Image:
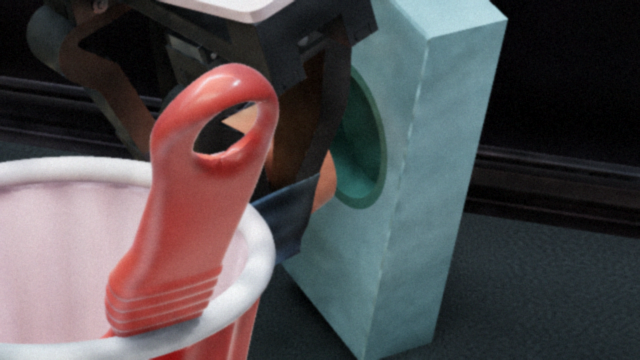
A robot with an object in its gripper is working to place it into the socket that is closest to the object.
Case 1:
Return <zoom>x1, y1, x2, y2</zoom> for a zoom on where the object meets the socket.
<zoom>230, 10, 460, 240</zoom>
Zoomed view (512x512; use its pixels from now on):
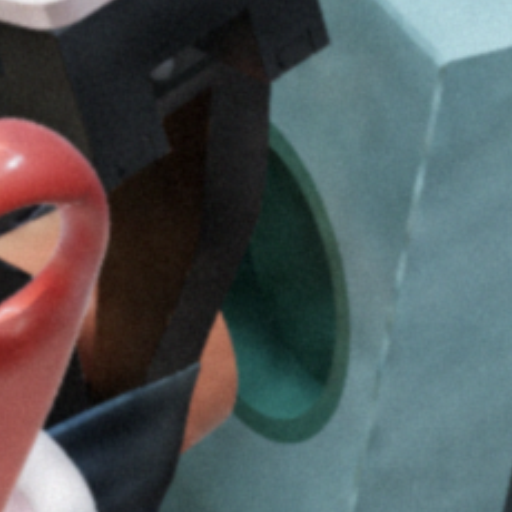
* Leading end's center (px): (156, 309)
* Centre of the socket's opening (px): (253, 272)
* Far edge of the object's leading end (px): (98, 324)
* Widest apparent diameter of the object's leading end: 264 px
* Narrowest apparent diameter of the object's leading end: 116 px
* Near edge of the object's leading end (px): (216, 294)
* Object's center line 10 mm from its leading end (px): (98, 342)
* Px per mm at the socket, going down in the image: 7.3
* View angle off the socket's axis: 60.8°
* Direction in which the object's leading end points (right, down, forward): [0.77, -0.45, 0.44]
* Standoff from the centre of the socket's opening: 12.7 mm
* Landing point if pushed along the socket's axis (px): (234, 289)
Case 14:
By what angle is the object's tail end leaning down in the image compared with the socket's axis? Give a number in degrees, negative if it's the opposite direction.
13.6
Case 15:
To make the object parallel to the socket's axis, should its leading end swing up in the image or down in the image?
Down
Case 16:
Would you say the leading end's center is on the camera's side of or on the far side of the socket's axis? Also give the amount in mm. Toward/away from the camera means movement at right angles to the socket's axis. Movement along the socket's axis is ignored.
Far side, 6.3 mm
